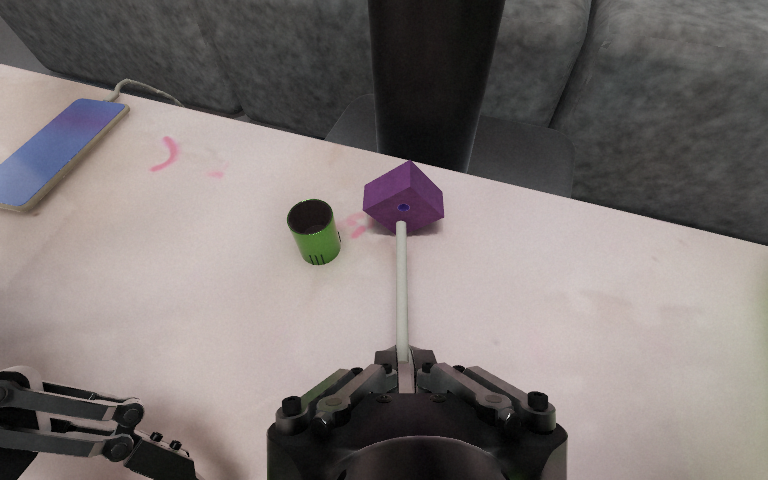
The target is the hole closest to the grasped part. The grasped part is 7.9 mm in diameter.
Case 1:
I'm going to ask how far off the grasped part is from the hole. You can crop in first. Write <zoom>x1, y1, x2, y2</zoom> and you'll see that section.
<zoom>350, 170, 450, 270</zoom>
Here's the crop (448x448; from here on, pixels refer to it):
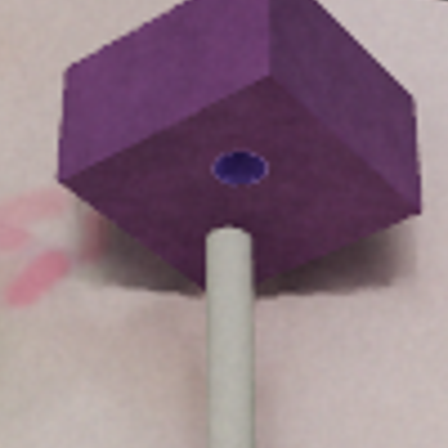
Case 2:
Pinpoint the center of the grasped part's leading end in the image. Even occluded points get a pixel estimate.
[229, 239]
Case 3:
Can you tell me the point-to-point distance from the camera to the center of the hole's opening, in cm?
27.8 cm
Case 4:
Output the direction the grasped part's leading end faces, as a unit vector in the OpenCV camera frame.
[0.02, -0.84, 0.54]
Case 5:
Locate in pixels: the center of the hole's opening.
[240, 168]
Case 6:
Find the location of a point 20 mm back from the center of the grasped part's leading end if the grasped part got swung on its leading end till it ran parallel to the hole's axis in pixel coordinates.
[228, 337]
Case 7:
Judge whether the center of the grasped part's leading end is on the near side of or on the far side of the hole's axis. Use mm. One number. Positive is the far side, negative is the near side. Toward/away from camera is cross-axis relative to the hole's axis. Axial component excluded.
3.2
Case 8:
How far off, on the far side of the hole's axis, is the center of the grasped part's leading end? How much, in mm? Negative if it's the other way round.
3.2
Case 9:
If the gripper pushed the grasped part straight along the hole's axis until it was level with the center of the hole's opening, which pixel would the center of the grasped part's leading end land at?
[229, 180]
